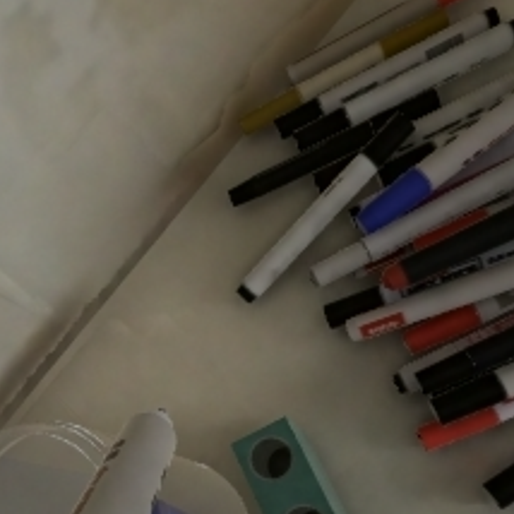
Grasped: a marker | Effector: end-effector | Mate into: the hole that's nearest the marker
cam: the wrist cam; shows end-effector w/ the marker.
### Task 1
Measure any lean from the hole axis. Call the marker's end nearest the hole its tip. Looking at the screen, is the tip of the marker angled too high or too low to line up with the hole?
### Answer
Too high

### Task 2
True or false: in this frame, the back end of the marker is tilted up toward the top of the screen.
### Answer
False

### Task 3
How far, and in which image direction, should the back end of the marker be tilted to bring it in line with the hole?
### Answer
9° to the left

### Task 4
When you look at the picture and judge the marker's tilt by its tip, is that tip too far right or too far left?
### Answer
The tip is too far left.

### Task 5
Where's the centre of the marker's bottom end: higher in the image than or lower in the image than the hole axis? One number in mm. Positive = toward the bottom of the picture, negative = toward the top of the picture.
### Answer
0.0

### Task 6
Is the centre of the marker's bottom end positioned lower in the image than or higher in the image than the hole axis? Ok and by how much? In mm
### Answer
0.0 mm

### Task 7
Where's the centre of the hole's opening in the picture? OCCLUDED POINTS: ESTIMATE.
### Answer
(271, 458)

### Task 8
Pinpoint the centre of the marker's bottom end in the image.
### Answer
(162, 411)

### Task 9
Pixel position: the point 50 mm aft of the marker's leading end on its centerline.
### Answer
(129, 478)

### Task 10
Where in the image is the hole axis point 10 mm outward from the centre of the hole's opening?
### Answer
(266, 456)

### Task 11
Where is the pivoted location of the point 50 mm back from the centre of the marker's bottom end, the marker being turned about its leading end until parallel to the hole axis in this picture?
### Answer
(91, 378)

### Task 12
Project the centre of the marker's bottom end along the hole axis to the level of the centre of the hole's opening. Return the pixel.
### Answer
(263, 458)

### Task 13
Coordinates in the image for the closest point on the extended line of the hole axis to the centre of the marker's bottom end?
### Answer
(173, 410)
